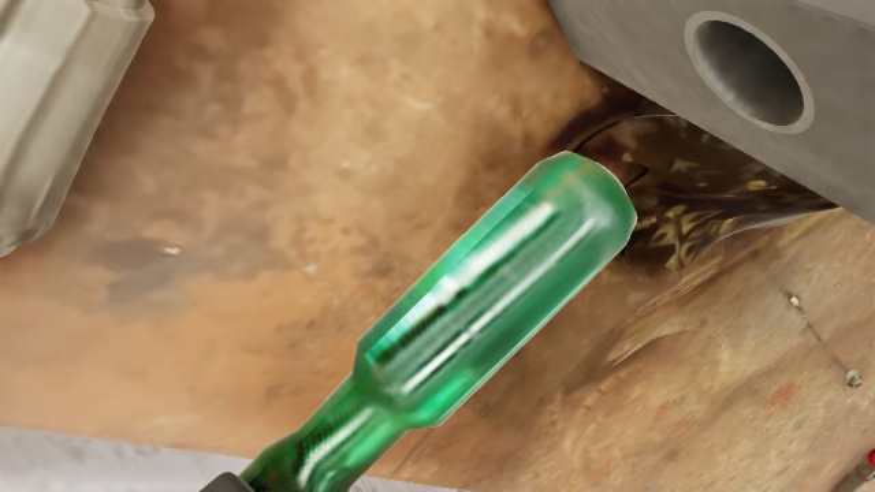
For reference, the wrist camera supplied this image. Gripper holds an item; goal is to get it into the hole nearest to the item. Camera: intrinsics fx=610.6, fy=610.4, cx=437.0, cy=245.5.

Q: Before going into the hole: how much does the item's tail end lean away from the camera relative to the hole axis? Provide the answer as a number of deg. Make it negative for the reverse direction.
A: -5

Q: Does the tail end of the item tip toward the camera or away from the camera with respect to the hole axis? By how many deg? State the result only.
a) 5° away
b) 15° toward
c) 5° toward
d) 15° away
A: c

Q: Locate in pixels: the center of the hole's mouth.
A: (744, 74)

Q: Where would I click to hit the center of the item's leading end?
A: (608, 178)

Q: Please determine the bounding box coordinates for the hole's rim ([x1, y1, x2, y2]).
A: [692, 20, 804, 125]

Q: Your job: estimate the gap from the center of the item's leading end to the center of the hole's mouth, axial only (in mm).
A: 32.2 mm

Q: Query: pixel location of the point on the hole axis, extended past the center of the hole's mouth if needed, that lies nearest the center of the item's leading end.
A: (618, 188)

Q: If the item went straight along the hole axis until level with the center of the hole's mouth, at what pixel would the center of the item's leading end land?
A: (734, 64)
